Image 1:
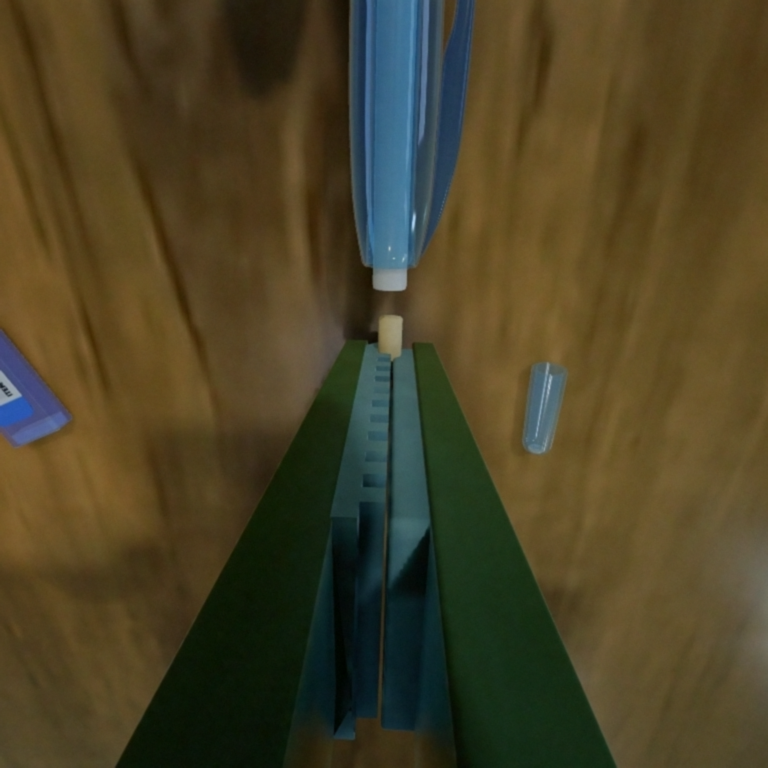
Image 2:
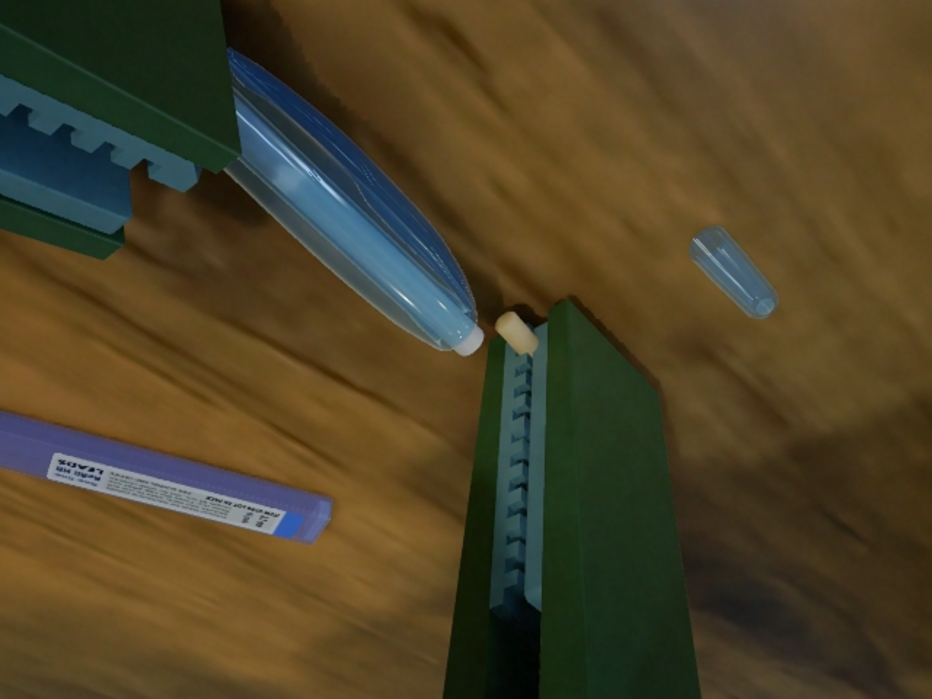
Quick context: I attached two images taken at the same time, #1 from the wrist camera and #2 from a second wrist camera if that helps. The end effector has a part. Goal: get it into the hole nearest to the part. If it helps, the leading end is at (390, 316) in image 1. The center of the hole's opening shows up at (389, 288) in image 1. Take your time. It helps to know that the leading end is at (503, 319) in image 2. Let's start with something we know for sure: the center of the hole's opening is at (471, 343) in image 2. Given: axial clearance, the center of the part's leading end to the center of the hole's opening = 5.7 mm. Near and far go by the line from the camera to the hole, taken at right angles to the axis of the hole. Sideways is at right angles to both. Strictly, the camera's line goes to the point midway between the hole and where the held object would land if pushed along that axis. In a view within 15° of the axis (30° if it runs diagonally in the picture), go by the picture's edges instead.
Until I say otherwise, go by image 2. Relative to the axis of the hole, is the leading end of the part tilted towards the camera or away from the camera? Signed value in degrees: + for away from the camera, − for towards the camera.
4
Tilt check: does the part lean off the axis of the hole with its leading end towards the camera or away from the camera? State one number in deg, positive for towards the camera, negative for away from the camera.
-4
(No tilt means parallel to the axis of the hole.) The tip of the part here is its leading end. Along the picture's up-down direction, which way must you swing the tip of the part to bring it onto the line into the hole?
Downward
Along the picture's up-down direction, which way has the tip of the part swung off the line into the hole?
Upward
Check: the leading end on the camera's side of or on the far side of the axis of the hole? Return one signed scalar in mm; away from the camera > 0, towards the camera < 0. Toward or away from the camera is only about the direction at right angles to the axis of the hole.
8
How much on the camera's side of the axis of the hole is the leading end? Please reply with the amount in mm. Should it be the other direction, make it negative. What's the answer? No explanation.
-8
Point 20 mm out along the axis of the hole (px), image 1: (386, 429)
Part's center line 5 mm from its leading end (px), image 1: (389, 349)
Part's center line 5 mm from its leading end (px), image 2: (525, 343)
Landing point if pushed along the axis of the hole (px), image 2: (477, 294)
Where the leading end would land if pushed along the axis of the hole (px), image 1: (391, 277)
